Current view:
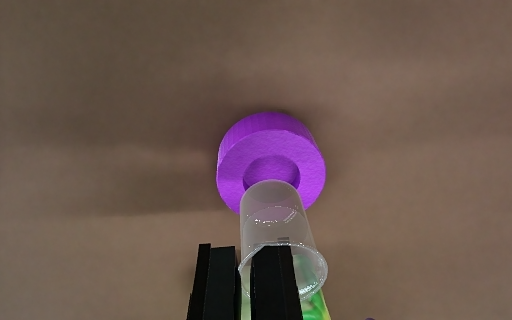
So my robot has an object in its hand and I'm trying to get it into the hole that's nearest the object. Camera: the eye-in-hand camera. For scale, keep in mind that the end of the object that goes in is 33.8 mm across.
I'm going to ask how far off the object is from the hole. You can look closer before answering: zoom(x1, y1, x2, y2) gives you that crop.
zoom(190, 110, 340, 260)
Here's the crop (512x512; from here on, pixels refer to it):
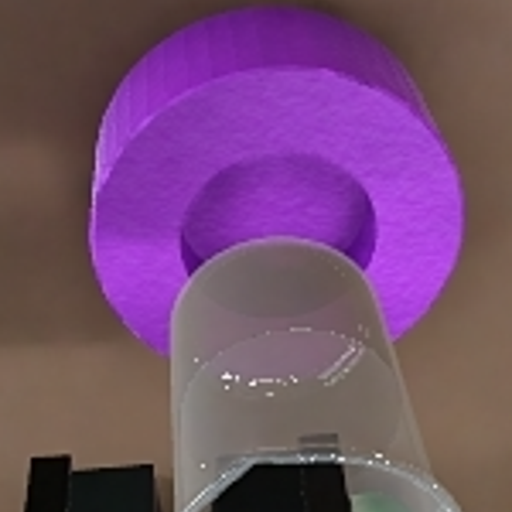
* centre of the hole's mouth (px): (278, 239)
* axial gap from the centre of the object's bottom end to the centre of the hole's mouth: 17.7 mm

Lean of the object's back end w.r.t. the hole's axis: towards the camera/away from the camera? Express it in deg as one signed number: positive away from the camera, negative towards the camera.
0
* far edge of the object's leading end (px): (287, 388)
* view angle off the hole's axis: 34°
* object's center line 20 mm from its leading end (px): (287, 399)

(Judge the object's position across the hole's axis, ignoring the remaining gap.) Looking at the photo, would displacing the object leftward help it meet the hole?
No

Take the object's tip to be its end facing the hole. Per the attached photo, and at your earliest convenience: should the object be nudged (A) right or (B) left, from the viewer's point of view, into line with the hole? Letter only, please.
A
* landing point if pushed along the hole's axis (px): (263, 252)
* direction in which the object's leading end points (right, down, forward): [-0.06, -0.50, 0.86]
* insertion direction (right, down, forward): [-0.06, -0.50, 0.87]

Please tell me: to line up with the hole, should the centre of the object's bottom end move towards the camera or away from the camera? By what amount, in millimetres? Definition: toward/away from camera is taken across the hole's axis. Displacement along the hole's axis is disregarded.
2.3 mm towards
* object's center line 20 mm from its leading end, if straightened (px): (287, 398)
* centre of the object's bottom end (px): (273, 314)
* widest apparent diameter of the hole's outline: 199 px
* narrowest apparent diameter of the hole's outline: 165 px
